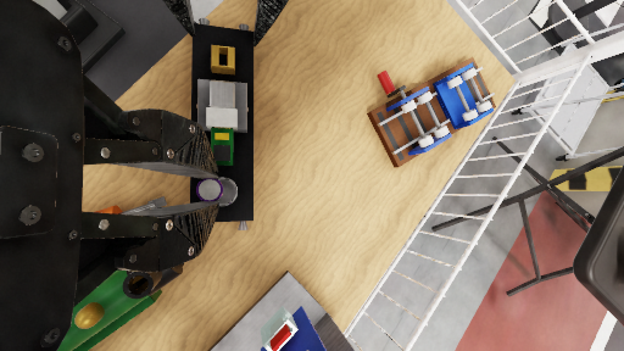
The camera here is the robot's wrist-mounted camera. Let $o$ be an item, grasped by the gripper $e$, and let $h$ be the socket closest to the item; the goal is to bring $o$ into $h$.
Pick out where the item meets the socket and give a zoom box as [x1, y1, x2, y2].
[160, 130, 290, 260]
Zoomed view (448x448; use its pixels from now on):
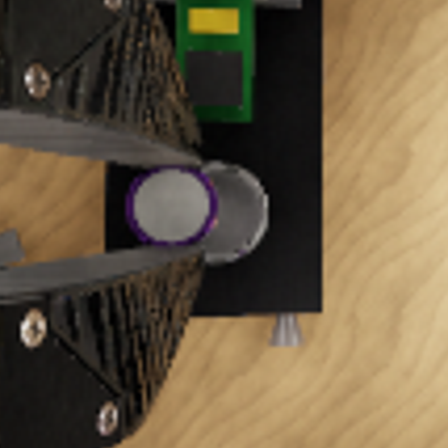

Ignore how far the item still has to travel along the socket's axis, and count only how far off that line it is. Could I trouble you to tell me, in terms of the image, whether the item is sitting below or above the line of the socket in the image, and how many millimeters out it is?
Above, 1.4 mm

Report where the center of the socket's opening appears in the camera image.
[215, 212]

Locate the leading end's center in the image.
[175, 206]

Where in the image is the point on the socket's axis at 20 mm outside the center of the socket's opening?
[210, 213]

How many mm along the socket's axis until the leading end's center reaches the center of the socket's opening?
Unclear when looking along the axis: about 0 to 10 mm. A side view would help.

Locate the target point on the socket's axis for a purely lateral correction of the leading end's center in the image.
[213, 212]

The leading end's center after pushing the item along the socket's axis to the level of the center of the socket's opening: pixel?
[178, 205]
